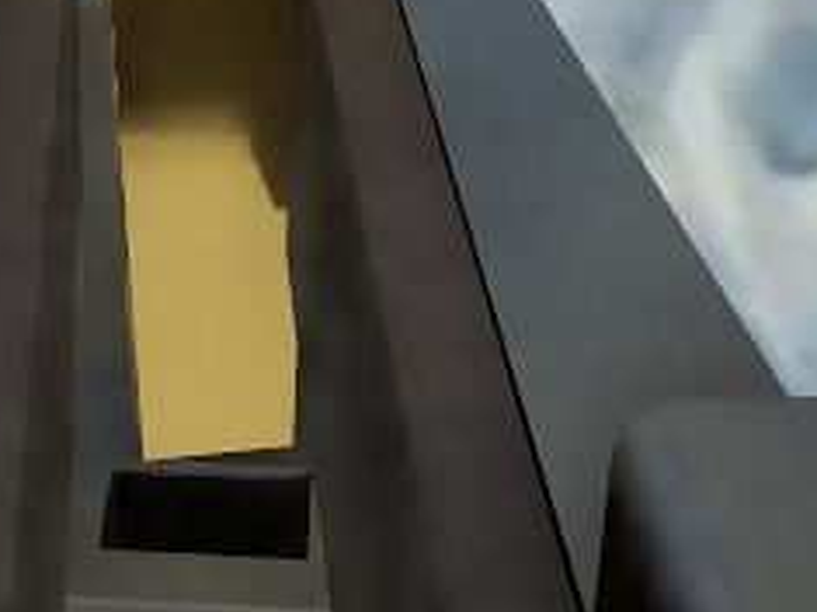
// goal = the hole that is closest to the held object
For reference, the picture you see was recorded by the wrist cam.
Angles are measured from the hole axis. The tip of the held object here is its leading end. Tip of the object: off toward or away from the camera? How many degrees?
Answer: Toward, 8°
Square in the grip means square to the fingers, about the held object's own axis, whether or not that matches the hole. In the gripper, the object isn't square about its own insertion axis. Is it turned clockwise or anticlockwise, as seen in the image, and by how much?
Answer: anticlockwise, 8°
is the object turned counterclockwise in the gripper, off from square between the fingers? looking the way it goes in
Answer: yes
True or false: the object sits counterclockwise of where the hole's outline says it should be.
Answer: True.
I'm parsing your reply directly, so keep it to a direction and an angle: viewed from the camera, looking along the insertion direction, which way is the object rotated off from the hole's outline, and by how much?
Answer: counterclockwise 14°
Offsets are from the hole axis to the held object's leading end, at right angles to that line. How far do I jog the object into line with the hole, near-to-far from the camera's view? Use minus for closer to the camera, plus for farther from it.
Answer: -4 mm
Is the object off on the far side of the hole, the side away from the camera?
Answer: Yes
